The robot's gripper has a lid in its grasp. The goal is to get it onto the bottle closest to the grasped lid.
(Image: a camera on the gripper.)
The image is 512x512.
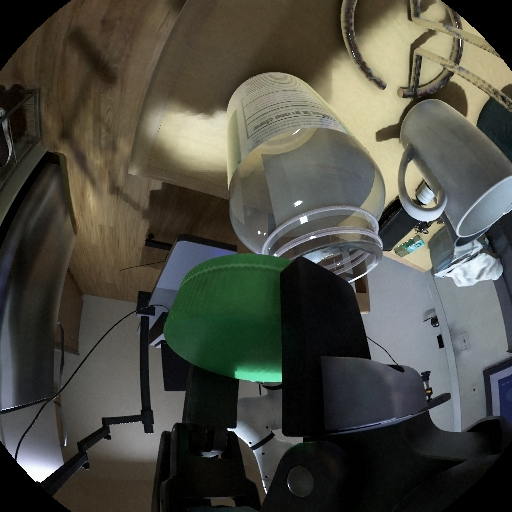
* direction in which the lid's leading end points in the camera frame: [0.11, -0.68, 0.73]
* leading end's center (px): [257, 312]
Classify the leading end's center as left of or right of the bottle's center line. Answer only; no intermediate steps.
left
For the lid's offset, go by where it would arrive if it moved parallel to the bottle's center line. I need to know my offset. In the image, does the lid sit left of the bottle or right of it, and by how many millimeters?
Left of it, 30.6 mm
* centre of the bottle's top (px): [329, 272]
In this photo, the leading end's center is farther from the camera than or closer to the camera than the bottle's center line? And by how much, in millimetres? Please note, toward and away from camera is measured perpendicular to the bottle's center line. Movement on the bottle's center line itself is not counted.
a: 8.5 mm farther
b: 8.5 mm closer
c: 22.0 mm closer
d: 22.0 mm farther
b
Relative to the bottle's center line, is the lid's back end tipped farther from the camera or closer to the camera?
closer
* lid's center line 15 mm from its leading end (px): [252, 349]
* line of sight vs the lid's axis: 58°
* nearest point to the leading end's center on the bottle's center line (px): [336, 302]
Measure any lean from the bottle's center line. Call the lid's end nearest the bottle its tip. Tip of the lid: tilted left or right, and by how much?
Right by 8°
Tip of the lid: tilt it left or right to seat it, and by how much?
Left by 8°
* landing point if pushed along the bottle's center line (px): [253, 279]
